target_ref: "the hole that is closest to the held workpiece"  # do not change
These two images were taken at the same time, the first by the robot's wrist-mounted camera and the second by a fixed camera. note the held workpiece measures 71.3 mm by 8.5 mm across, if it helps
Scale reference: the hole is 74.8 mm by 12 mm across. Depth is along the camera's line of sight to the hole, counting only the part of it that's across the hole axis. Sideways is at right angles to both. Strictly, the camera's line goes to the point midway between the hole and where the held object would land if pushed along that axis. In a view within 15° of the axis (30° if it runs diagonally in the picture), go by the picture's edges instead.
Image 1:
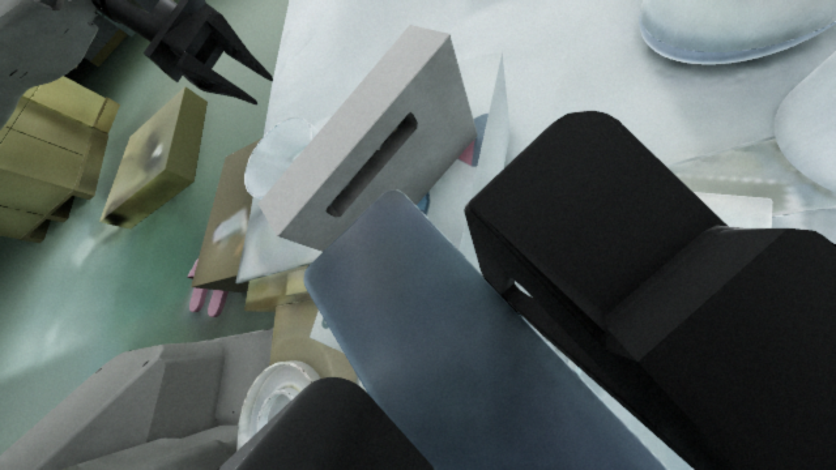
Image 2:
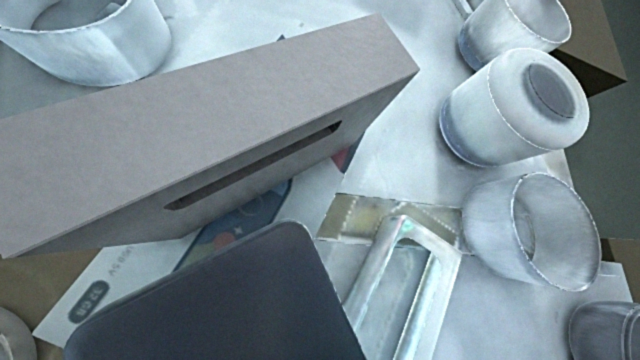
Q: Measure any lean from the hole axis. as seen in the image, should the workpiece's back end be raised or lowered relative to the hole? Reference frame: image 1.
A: it should be raised.
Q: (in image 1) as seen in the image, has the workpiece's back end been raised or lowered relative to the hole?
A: it's been lowered.
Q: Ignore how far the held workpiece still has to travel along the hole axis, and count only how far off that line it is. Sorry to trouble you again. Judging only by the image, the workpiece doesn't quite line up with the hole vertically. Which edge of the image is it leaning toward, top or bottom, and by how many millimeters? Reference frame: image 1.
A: Bottom, 35 mm
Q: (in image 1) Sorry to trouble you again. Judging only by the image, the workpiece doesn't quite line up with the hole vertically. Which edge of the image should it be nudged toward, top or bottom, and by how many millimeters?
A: Top, 35 mm
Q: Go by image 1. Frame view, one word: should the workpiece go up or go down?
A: up
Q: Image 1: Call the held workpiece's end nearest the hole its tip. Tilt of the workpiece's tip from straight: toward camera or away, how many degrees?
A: Toward, 9°
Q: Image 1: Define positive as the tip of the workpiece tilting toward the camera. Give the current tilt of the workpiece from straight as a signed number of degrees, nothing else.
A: 9
